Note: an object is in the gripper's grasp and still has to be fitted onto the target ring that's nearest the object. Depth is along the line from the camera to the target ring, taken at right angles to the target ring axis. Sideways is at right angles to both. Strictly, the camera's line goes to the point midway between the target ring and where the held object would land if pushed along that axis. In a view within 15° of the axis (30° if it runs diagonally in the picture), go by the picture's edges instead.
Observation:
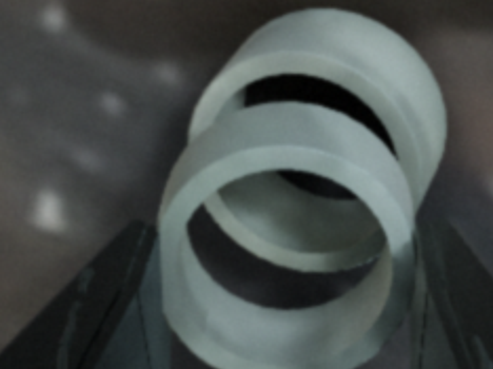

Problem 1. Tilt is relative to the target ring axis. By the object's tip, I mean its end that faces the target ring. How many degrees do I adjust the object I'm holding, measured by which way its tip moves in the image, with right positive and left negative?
11.0°
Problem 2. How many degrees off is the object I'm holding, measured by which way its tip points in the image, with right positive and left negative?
-11.0°
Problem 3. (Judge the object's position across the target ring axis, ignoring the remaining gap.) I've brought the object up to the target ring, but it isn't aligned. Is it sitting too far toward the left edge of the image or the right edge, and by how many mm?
The right edge, 1.3 mm
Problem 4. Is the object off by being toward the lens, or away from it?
Away from the lens, 2.1 mm.
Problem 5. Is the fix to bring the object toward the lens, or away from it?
Toward the lens, 2.1 mm.
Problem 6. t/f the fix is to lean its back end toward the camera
false
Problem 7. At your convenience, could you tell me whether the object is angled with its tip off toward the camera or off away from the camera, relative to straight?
Away
